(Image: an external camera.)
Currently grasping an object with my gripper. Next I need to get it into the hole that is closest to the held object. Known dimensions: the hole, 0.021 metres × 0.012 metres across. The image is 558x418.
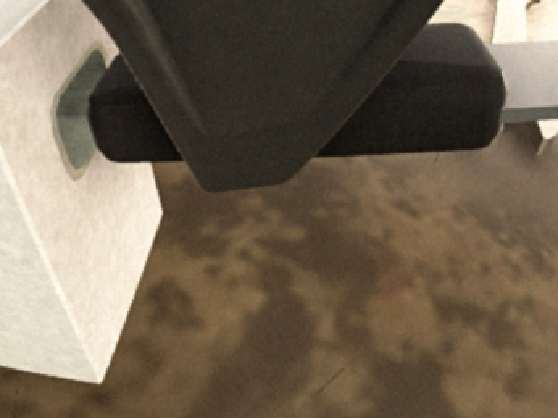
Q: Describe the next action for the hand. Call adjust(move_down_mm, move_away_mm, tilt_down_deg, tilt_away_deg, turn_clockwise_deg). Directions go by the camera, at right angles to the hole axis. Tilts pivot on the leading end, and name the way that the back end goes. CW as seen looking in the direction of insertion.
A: adjust(0.3, 0.5, 0, 0, -1)
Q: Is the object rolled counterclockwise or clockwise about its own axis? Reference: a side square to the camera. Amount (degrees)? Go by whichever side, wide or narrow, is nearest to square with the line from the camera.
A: 29° counterclockwise
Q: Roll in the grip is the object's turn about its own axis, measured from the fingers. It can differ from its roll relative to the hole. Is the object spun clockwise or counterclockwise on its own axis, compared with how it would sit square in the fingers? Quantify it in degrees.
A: 6° clockwise
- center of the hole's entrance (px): (88, 106)
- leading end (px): (104, 102)
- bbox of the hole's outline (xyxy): [56, 49, 113, 170]
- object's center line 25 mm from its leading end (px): (273, 91)
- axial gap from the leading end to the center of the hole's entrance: 2.9 mm
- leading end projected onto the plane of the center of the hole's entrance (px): (87, 103)
